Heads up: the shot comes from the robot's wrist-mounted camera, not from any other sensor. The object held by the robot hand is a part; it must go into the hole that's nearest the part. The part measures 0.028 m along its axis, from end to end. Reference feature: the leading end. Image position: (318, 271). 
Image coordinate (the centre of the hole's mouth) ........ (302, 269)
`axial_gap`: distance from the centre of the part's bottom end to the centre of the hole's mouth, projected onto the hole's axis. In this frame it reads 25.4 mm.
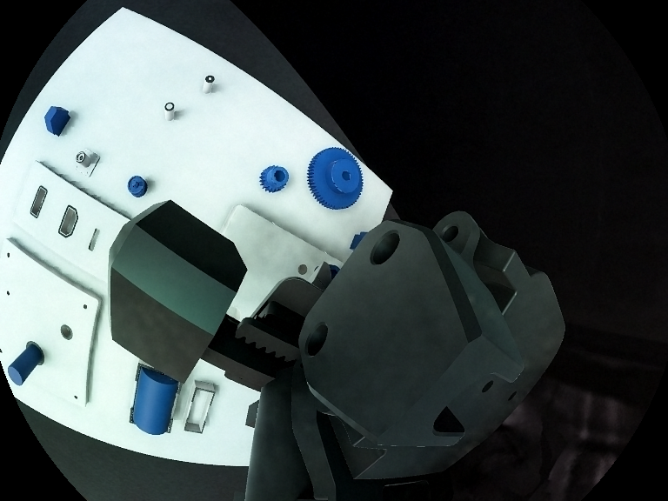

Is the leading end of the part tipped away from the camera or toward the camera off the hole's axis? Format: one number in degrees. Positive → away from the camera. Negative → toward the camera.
13

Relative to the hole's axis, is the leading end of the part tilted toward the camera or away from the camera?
away

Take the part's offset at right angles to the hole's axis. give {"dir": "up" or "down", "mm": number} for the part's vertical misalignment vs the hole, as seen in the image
{"dir": "up", "mm": 2.4}

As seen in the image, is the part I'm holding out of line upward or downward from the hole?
upward
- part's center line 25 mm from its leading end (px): (331, 274)
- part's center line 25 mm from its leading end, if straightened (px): (337, 276)
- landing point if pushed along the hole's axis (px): (303, 266)
